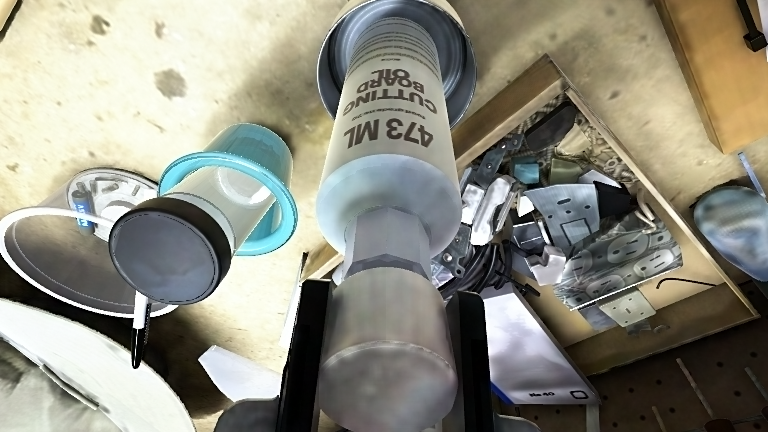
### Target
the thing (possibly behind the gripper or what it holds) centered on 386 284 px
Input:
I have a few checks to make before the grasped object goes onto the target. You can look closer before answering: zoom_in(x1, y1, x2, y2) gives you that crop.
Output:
zoom_in(240, 182, 490, 432)
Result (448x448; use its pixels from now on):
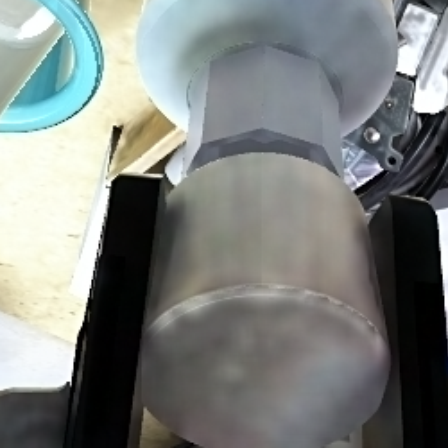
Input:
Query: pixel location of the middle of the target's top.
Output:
(261, 183)
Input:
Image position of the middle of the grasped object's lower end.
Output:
(262, 235)
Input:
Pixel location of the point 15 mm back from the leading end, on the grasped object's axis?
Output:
(262, 314)
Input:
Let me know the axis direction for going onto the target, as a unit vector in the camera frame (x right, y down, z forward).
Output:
[0.03, -0.67, 0.74]
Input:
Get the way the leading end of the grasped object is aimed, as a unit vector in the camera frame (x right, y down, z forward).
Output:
[0.01, -0.51, 0.86]
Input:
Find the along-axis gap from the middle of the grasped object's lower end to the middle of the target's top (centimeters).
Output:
1.12
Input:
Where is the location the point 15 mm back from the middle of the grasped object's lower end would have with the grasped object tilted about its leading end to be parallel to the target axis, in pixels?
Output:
(258, 327)
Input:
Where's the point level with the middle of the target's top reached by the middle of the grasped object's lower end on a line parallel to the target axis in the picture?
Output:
(264, 177)
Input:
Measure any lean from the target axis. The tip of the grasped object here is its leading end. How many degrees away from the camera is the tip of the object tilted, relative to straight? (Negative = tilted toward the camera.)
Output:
12°
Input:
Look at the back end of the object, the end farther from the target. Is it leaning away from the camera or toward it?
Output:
Toward it
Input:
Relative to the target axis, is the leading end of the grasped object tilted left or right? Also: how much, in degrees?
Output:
1 degree left
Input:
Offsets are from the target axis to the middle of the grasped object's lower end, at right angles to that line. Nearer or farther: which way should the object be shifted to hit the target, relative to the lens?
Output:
Farther
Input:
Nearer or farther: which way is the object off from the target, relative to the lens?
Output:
Nearer
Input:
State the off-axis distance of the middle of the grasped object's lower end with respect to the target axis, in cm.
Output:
0.16
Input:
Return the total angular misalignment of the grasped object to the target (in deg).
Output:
12
